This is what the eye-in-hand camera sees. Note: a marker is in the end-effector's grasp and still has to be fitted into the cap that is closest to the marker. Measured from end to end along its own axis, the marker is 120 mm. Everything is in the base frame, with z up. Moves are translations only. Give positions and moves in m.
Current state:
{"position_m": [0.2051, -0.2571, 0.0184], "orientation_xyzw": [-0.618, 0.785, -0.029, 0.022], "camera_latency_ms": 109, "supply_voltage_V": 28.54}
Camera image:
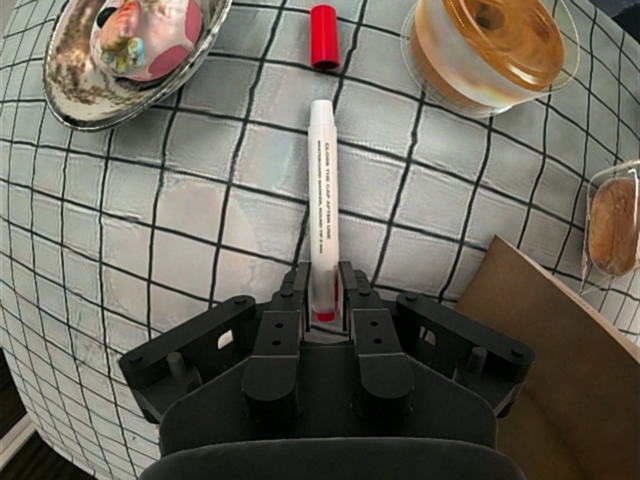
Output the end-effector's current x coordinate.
0.2051 m
